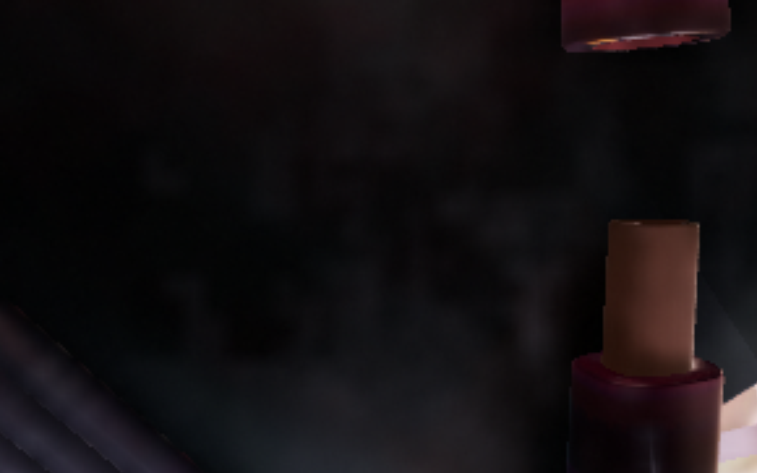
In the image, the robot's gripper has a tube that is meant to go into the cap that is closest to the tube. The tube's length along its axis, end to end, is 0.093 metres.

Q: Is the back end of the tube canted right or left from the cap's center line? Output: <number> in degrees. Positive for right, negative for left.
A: -5
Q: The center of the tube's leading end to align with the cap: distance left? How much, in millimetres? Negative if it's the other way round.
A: 0.1
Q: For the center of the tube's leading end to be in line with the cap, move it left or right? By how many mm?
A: Left, 0.1 mm
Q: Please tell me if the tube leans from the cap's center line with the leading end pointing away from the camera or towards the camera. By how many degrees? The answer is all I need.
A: Away, 5°
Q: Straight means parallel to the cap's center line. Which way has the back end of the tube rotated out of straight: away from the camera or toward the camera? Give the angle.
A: Toward the camera, 5°
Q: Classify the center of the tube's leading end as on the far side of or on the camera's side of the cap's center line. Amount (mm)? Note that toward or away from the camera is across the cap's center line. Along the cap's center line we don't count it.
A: Hard to tell from this view: probably between 11.0 mm to the camera's side and 3.0 mm to the far side. I'd look again from closer, or from another side.
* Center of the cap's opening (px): (645, 43)
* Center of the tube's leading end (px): (653, 221)
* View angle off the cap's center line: 85°
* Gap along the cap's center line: 19.9 mm
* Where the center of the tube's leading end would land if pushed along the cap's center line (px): (646, 43)
